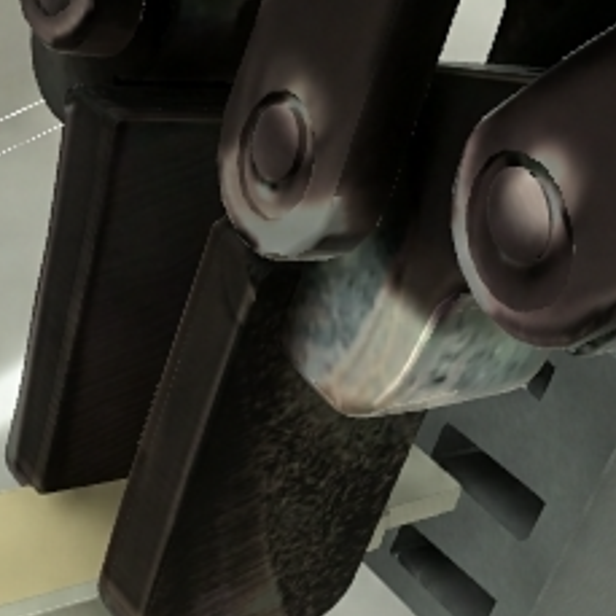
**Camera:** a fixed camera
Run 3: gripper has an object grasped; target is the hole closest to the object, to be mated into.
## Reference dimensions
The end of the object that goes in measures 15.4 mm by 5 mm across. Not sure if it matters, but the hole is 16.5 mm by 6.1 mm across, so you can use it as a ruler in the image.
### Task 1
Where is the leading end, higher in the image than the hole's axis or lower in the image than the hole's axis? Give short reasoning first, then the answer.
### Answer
Leading end at x=421, y=465, hole at x=485, y=479
Gap along the axis ≈ 12.2 mm
Pushed straight in, it lands at x=498, y=450
Its miss has a component of 26.5 px toward the top of the picture
Scale that way ≈ 9.04 px/mm
Offset = 26.5 / 9.04 = 2.9 mm
=> higher
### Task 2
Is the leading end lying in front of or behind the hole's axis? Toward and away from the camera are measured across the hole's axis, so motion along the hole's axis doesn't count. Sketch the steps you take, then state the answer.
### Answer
Leading end at x=421, y=465, hole at x=485, y=479
Gap along the axis ≈ 12.2 mm
Pushed straight in, it lands at x=498, y=450
Its miss has a component of 19.1 px toward the viewer
Scale that way ≈ 6.7 px/mm
Offset = 19.1 / 6.7 = 2.9 mm
=> in front
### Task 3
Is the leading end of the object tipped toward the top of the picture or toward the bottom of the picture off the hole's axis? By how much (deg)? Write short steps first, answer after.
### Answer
Leading end at x=421, y=465
30 mm back along its center line: x=180, y=527
If it were straight, that would be at x=183, y=511
The difference has a component of 15.4 px toward the bottom of the picture
At about 11.42 px/mm, that's 15.4 / 11.42 = 1.3 mm
Its rear end leans asin(1.3 / 30) = 2° that way, so its leading end points toward the top of the picture
=> up, 2°
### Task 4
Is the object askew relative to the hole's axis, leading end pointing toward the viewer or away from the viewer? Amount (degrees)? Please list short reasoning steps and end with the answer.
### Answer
Leading end at x=421, y=465
30 mm back along its center line: x=180, y=527
If it were straight, that would be at x=183, y=511
The difference has a component of 6.4 px away from the viewer
At about 6.61 px/mm, that's 6.4 / 6.61 = 1.0 mm
Its rear end leans asin(1.0 / 30) = 2° that way, so its leading end points toward the viewer
=> toward, 2°
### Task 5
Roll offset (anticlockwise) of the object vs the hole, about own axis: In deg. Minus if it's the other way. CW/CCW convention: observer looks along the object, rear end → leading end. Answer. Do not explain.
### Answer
2
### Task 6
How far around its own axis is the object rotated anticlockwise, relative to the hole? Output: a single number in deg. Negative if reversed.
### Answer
2
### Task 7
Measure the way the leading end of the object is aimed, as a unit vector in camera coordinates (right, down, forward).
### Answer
[0.69, -0.22, 0.69]
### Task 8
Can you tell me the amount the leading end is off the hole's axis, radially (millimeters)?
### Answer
4.1 mm
